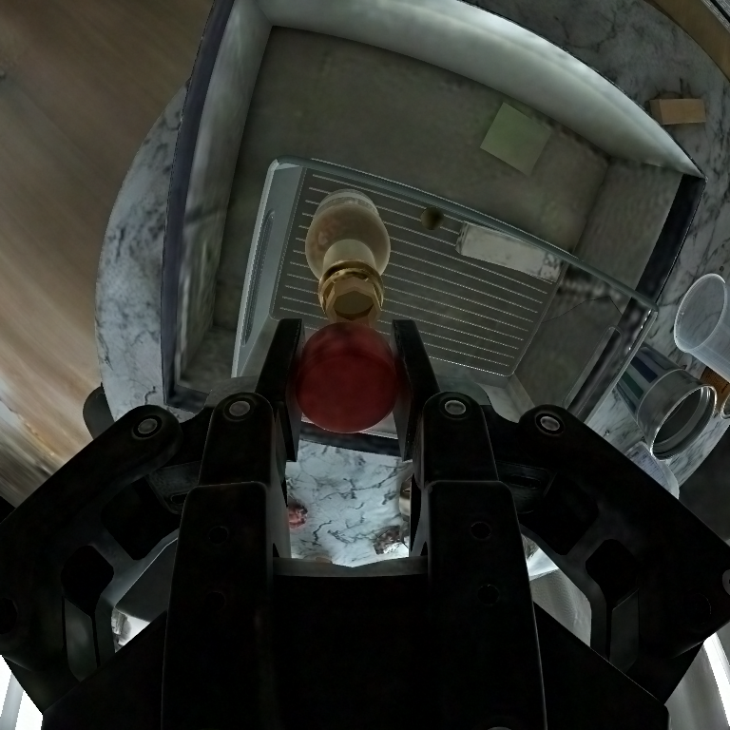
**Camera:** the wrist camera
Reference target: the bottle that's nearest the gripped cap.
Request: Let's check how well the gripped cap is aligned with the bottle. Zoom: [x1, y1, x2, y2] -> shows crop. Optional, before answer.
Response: [270, 240, 450, 420]
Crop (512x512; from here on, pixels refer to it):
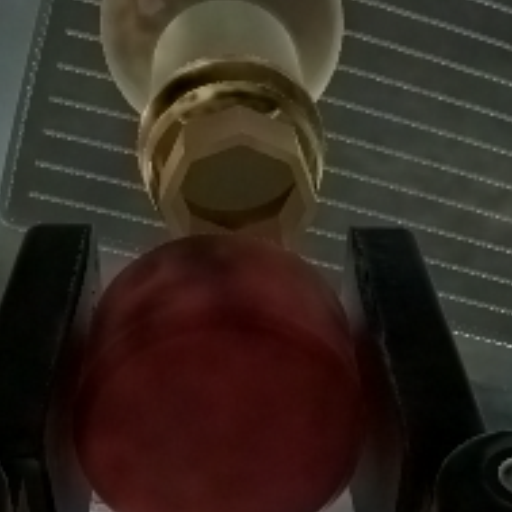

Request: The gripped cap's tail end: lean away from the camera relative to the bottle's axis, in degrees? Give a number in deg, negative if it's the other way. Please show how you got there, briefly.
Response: If it were straight, the gripped cap would be seen about 33° from end-on
It's seen about 33° from end-on
Its tail end leans 33 - 33 = 0°
So: 0

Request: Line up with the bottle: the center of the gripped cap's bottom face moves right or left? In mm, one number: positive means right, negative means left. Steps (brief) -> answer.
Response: Leading end at [219, 352], bottle at [237, 207]
Gap along the axis ≈ 37.1 mm
Pushed straight on, it lands at [215, 188]
Its miss has a component of 21.9 px left
Scale that way ≈ 8.18 px/mm
Offset = 21.9 / 8.18 = 2.7 mm
So: 2.7

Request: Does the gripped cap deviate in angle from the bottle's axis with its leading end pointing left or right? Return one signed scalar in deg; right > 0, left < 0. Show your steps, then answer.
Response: Leading end at [219, 352]
10 mm back along its center line: [221, 416]
If it were straight, that would be at [221, 417]
The difference has a component of 0.2 px right
At about 11.97 px/mm, that's 0.2 / 11.97 = 0.0 mm
Its tail end leans asin(0.0 / 10) = 0° that way
So: 0

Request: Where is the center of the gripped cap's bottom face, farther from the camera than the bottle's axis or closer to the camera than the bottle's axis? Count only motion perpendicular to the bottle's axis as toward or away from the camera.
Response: Closer
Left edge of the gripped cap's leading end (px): [85, 359]
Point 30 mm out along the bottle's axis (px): [247, 335]
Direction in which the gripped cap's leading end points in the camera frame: [-0.06, -0.54, 0.84]
